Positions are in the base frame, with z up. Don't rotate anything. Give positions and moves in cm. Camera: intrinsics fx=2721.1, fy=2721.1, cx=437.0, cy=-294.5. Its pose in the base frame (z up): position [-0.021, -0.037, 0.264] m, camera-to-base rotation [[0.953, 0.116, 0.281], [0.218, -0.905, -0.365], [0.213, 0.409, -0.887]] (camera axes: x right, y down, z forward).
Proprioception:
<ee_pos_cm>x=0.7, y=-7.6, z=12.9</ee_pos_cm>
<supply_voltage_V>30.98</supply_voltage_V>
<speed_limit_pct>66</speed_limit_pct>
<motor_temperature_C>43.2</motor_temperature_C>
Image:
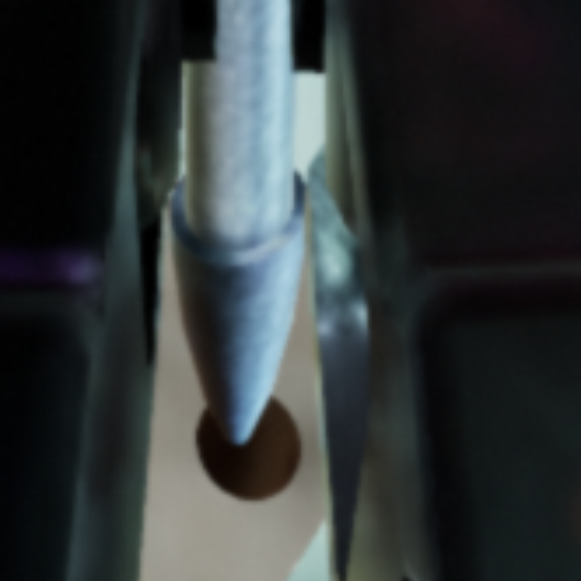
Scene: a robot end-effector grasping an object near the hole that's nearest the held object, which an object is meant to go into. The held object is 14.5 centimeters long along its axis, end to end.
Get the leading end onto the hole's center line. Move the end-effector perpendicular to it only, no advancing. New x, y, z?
x=0.9, y=-7.6, z=12.9
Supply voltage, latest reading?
30.98 V
